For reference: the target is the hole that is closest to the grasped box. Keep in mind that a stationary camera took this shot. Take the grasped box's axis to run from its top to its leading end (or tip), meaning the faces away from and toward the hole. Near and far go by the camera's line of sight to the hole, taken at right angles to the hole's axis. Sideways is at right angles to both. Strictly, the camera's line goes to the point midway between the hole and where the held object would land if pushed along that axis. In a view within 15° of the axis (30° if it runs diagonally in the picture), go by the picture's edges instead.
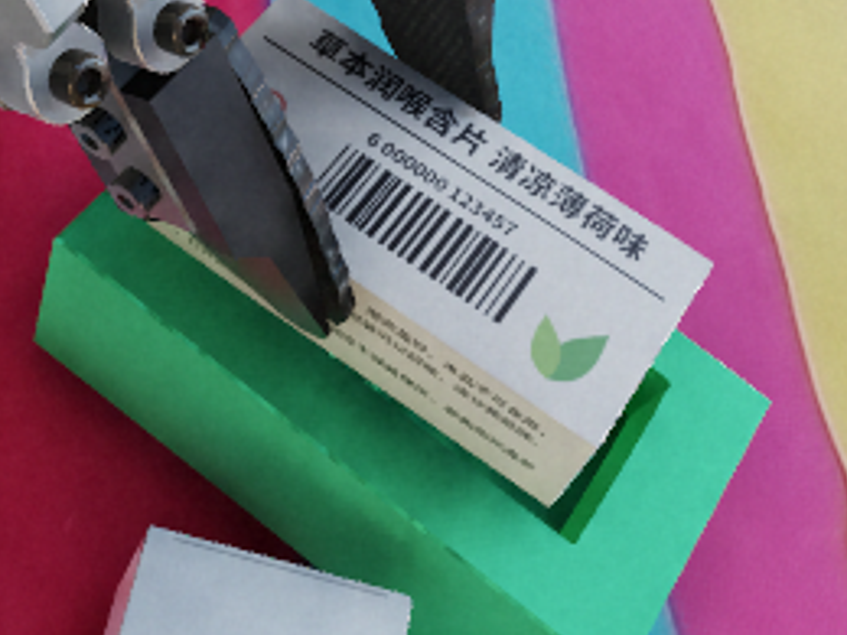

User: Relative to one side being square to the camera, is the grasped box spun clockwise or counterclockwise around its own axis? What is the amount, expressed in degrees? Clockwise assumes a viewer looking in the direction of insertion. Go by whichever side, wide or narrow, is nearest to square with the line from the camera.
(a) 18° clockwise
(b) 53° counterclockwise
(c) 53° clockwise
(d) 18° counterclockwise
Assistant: a
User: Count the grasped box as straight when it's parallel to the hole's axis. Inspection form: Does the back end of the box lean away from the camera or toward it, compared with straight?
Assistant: The back end leans 5° toward the camera.
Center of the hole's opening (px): [435, 312]
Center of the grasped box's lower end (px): [402, 281]
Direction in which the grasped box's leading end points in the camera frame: [-0.13, 0.51, 0.85]
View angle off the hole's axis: 31°
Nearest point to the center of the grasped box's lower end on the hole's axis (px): [448, 295]
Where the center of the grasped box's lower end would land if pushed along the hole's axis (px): [389, 298]
